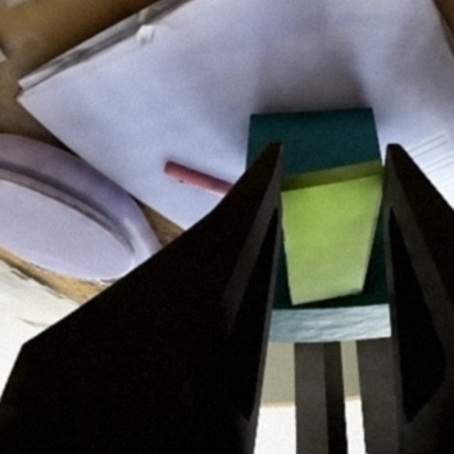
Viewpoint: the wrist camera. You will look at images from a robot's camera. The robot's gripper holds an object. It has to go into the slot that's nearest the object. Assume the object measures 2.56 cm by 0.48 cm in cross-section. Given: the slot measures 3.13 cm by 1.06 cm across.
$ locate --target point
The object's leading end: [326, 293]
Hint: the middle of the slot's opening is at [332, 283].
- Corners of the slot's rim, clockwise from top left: [289, 272], [372, 268], [376, 293], [289, 297]
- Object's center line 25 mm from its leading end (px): [327, 265]
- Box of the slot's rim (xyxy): [289, 268, 376, 297]
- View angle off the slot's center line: 22°
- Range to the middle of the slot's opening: 18.1 cm
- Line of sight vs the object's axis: 22°
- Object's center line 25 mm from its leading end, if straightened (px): [326, 266]
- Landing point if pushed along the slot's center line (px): [326, 293]
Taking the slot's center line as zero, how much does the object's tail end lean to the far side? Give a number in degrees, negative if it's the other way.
1
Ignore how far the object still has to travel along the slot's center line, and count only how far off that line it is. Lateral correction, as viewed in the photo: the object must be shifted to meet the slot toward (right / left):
Right
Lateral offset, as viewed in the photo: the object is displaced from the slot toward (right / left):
Left
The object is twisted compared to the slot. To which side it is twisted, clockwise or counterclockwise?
Counterclockwise
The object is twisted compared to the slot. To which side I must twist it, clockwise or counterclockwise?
Clockwise
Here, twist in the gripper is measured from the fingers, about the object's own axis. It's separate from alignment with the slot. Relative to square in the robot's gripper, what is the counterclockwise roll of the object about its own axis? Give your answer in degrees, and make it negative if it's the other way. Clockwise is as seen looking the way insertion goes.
14
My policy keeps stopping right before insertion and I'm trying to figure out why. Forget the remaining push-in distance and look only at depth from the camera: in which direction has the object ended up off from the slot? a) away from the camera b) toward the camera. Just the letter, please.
b
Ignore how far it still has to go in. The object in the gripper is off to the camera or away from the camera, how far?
To the camera, 4.3 mm.
